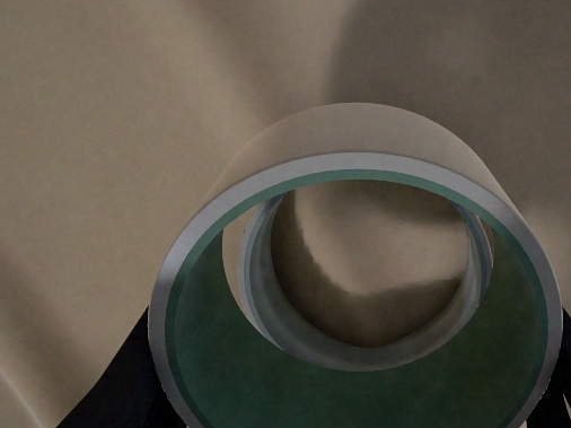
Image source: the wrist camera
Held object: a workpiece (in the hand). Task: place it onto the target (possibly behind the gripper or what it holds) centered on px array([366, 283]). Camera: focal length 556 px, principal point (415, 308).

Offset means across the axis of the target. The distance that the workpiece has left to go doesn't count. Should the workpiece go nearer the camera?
No

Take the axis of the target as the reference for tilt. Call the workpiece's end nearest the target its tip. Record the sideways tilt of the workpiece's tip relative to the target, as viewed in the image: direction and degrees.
Left, 5°

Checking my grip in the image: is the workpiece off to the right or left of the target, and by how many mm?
Left, 2.4 mm

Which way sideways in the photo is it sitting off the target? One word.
left

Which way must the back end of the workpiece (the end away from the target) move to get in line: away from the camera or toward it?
Toward it

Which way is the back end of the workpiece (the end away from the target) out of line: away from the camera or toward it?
Away from the camera

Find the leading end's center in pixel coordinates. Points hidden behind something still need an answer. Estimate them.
(361, 262)

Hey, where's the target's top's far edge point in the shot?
(347, 393)

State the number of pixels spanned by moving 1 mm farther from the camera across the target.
2.8

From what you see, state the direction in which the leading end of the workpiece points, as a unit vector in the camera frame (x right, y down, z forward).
[-0.09, -0.50, 0.86]

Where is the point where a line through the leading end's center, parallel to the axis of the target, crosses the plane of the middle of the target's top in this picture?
(365, 241)
